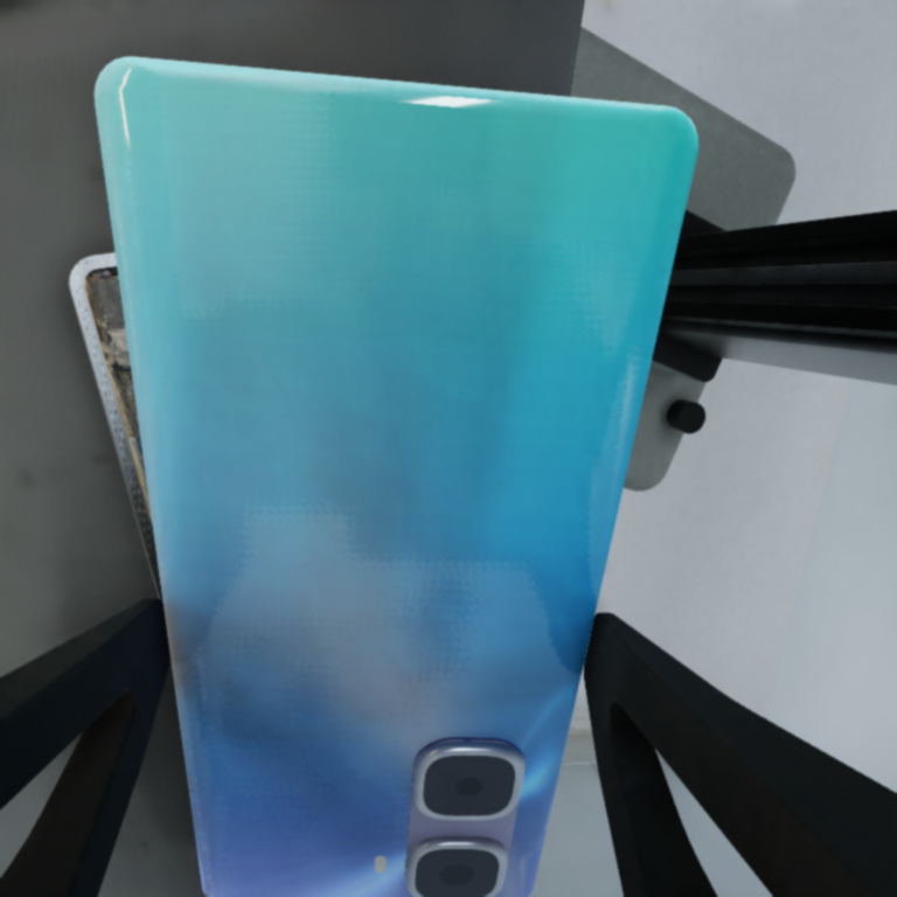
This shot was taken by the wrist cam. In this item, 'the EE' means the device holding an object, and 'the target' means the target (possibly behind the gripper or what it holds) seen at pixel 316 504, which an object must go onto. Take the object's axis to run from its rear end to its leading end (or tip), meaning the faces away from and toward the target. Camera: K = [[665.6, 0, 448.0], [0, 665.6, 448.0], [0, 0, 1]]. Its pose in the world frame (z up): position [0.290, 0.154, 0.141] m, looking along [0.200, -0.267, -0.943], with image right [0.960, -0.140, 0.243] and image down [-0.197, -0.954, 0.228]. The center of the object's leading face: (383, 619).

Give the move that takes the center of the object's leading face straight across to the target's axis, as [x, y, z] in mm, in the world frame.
[-7.2, 12.7, 0.0]

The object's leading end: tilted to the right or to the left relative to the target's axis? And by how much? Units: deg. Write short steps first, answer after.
Leading end at (383, 619)
10 mm back along its center line: (380, 662)
If it were straight, that would be at (393, 649)
The difference has a component of 15.3 px to the left
At about 6.49 px/mm, that's 15.3 / 6.49 = 2.4 mm
Its rear end leans asin(2.4 / 10) = 14° that way, so its leading end points to the right
Final answer: right, 14 deg

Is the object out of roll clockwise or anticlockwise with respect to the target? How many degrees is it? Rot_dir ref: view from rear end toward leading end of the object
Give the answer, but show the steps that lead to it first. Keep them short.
Across its leading end, its midline runs from (164, 611) to (591, 626)
Matched to the target, that would run from (173, 643) to (595, 594)
So it's rolled about 11° clockwise
Final answer: clockwise, 11 deg

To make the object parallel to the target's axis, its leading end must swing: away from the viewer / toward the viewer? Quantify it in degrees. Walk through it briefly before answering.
Leading end at (383, 619)
10 mm back along its center line: (380, 662)
If it were straight, that would be at (393, 649)
The difference has a component of 10.0 px away from the viewer
At about 5.65 px/mm, that's 10.0 / 5.65 = 1.8 mm
Its rear end leans asin(1.8 / 10) = 10° that way, so its leading end points toward the viewer
Final answer: away, 10 deg

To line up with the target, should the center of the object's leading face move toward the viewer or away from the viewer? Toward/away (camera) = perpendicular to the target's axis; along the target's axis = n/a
toward

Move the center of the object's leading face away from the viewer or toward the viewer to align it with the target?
toward
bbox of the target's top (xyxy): [67, 230, 499, 747]
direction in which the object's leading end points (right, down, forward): [-0.04, -0.44, 0.90]

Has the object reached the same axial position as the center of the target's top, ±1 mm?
no
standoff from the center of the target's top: 29.8 mm
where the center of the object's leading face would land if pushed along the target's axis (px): (362, 553)
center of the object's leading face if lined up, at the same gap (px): (326, 561)
